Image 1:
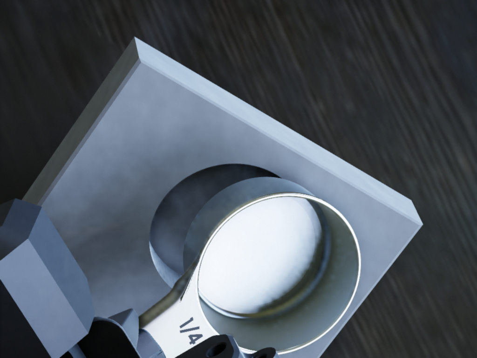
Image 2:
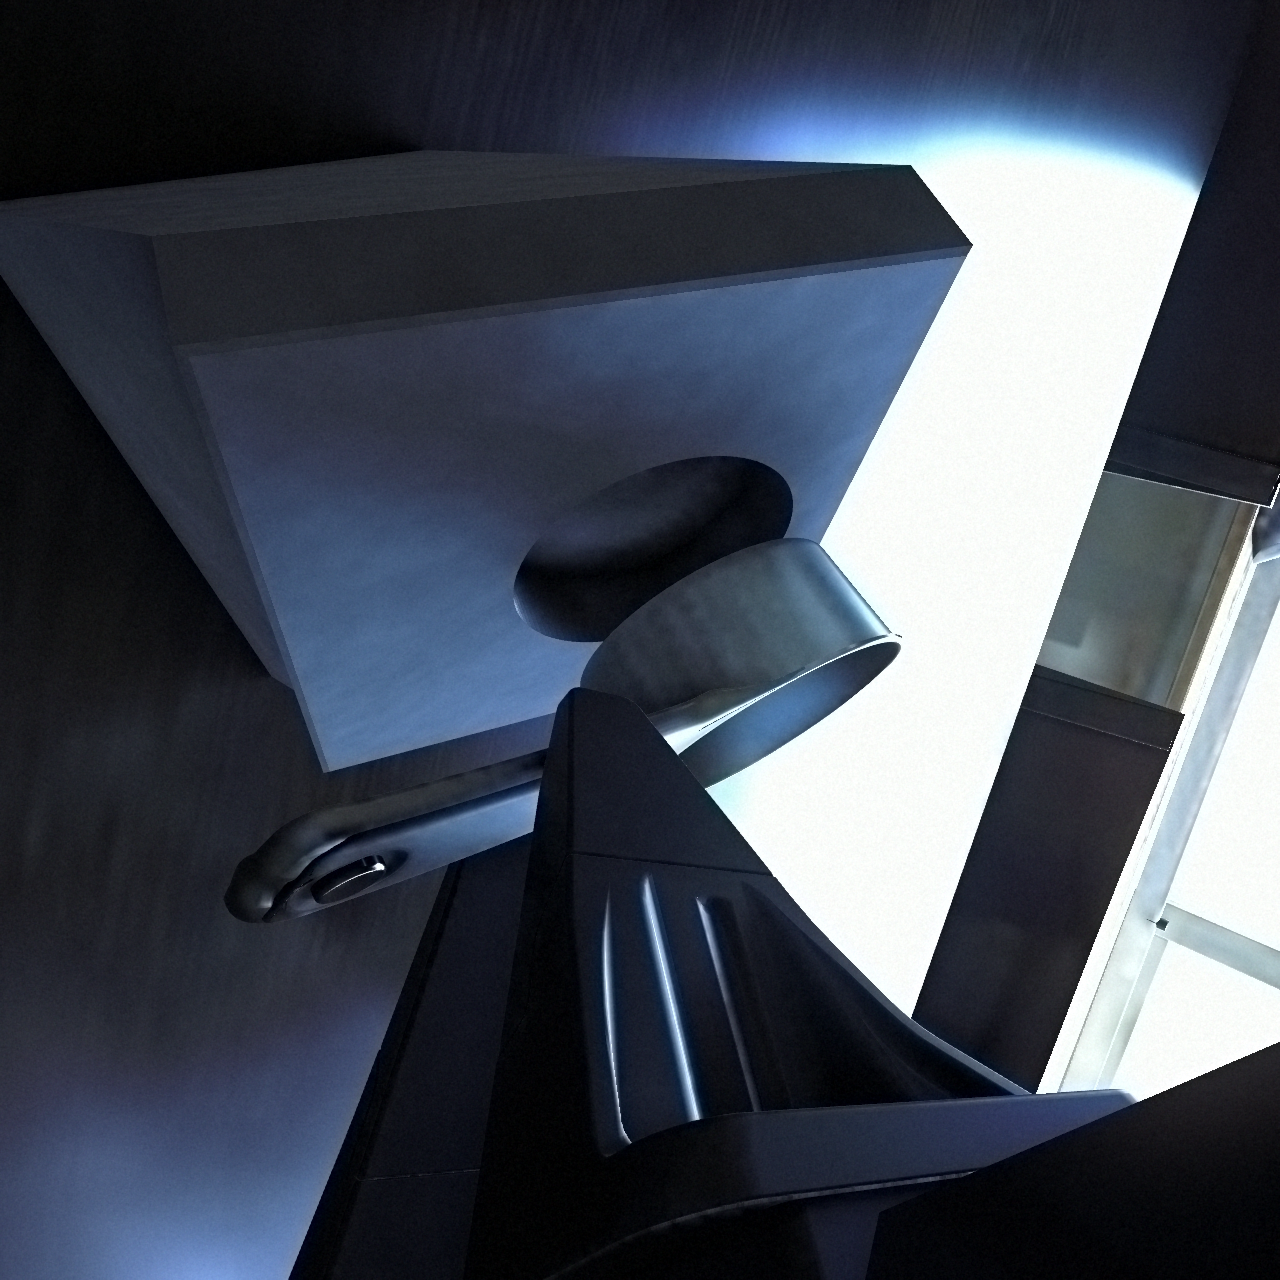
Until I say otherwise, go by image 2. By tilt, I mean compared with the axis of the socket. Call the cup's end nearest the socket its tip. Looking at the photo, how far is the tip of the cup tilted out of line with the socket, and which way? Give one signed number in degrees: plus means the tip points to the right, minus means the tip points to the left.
-7°
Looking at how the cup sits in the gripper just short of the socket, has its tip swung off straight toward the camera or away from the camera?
Its tip has swung 8° toward the camera.
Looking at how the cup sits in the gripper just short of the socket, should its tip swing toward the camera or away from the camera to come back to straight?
Its tip should swing 8° away from the camera.
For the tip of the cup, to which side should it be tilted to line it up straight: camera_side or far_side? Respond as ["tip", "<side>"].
["tip", "far_side"]
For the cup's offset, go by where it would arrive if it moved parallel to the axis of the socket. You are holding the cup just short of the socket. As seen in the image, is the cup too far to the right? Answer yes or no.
Yes
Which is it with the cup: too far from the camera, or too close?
Too far from the camera, 7.5 mm.
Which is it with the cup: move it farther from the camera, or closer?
Move it closer to the camera, 7.5 mm.
